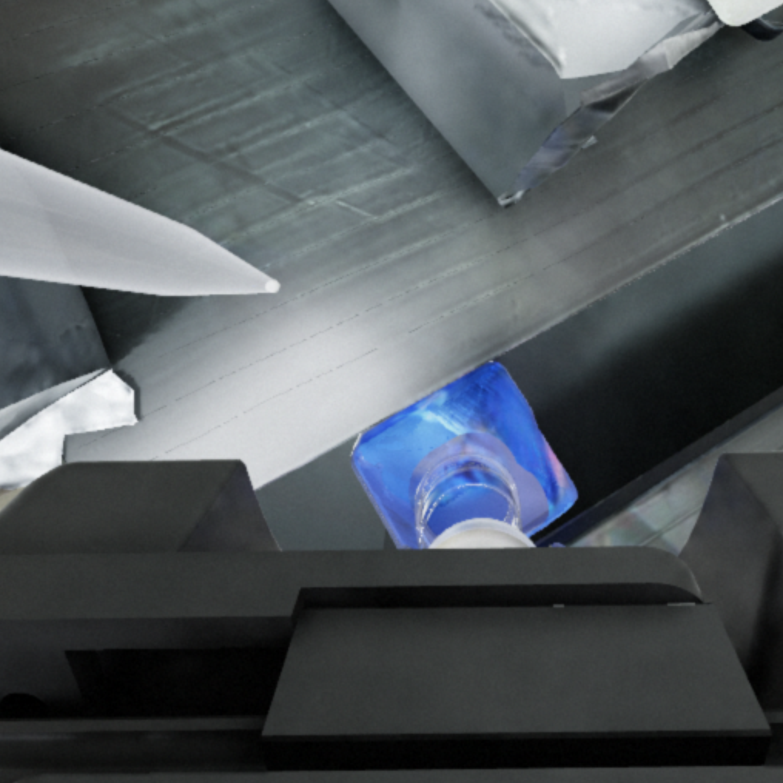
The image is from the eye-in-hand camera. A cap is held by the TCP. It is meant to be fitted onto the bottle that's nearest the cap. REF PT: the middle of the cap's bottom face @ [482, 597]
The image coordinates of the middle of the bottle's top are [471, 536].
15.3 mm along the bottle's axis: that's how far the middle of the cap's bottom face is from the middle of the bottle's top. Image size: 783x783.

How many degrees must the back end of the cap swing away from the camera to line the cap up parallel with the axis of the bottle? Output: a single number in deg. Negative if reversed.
19
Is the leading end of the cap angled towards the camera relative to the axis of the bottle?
No
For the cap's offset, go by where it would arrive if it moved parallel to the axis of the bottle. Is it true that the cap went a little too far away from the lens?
Yes
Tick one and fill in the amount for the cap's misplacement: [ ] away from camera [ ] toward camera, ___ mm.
Away from camera, 10.4 mm
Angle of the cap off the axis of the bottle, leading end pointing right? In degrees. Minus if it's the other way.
2
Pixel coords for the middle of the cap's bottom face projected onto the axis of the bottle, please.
[476, 560]
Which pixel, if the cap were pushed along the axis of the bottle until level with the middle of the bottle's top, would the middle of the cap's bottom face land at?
[476, 569]
